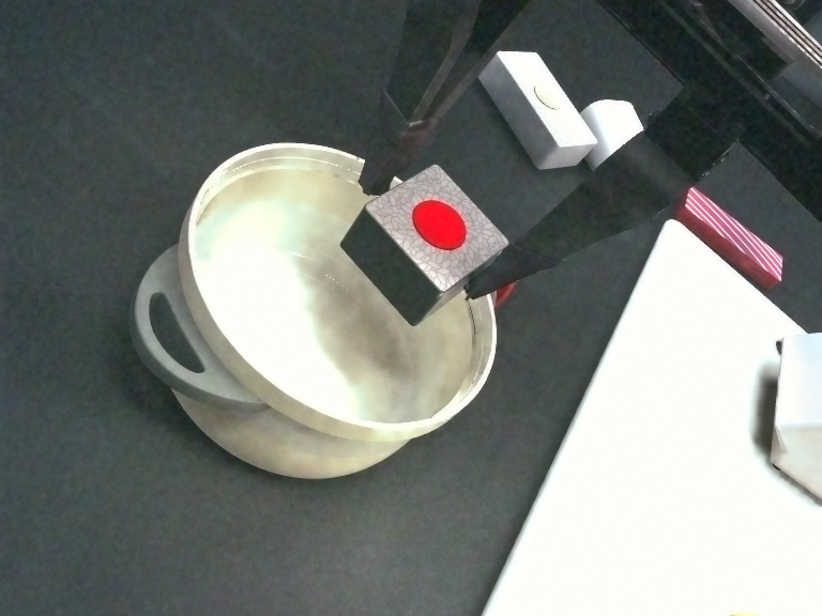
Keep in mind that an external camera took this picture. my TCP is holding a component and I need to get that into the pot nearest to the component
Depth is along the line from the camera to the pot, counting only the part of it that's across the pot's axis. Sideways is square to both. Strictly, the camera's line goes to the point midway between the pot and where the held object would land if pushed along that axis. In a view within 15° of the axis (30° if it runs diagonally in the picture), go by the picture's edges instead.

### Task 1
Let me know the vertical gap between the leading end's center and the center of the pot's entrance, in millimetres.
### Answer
16.1 mm
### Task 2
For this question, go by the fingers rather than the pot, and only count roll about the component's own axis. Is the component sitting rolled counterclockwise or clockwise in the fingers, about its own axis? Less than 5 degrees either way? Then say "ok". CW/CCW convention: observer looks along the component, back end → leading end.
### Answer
ok
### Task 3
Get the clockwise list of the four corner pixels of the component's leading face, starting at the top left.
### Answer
(336, 245), (408, 201), (479, 279), (412, 330)
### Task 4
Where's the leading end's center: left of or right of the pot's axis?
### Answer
right
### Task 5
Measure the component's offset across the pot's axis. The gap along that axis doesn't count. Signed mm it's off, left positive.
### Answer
-11.6 mm
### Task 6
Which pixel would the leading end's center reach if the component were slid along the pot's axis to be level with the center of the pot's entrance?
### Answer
(386, 289)
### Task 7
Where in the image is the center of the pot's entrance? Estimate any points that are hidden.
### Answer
(354, 274)
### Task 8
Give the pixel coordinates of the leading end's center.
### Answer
(410, 262)
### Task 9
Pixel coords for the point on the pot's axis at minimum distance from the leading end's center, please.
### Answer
(376, 246)
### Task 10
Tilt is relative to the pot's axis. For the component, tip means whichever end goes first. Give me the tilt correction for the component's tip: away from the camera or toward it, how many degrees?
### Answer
Toward the camera, 6.3°
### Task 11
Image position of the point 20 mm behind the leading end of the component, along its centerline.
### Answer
(436, 228)
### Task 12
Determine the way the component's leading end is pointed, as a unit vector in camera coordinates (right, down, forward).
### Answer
[-0.42, 0.50, 0.76]
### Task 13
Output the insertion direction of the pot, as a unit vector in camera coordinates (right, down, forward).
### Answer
[-0.50, 0.54, 0.68]
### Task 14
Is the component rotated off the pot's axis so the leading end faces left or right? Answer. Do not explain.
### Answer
right
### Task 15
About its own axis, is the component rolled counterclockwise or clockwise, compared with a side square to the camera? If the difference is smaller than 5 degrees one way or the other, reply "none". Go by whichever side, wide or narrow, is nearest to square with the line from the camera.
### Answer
clockwise
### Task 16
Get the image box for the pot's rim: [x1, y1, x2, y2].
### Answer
[195, 147, 491, 422]
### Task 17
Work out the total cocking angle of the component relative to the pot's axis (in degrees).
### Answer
6.7 degrees
